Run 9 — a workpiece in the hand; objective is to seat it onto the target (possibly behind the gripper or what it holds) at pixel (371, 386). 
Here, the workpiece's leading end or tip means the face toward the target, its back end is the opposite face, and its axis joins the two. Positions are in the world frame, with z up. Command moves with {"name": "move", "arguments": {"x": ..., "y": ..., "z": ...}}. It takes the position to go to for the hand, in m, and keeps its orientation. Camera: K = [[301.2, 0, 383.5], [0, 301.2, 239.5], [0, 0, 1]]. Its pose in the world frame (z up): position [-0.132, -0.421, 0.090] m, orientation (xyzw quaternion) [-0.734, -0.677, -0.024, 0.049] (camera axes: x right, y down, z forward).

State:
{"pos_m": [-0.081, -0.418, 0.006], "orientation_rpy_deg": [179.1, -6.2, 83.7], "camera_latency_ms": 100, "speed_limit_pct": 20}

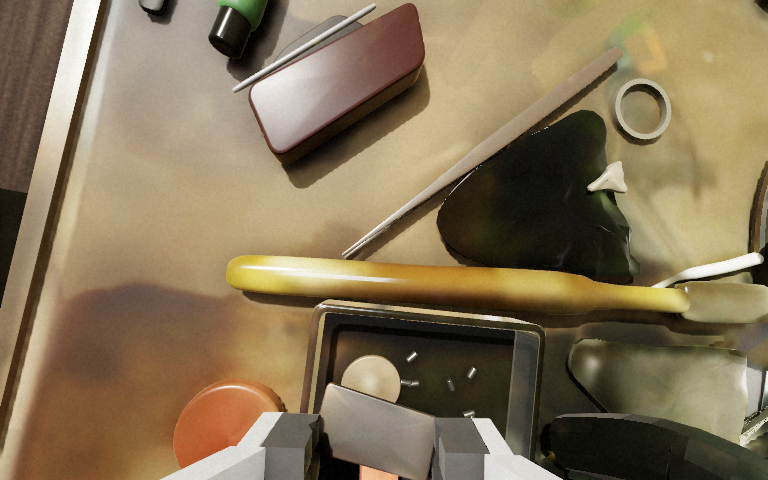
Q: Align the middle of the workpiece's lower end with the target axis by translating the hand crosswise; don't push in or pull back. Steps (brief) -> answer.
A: Now at [-0.081, -0.418, 0.006]
Move by [-0.002, 0.000, 0.000]
x: -0.081 - 0.002 = -0.083
y: -0.418 + 0.000 = -0.418
z: 0.006 + 0.000 = 0.006
Final answer: {"name": "move", "arguments": {"x": -0.083, "y": -0.418, "z": 0.006}}
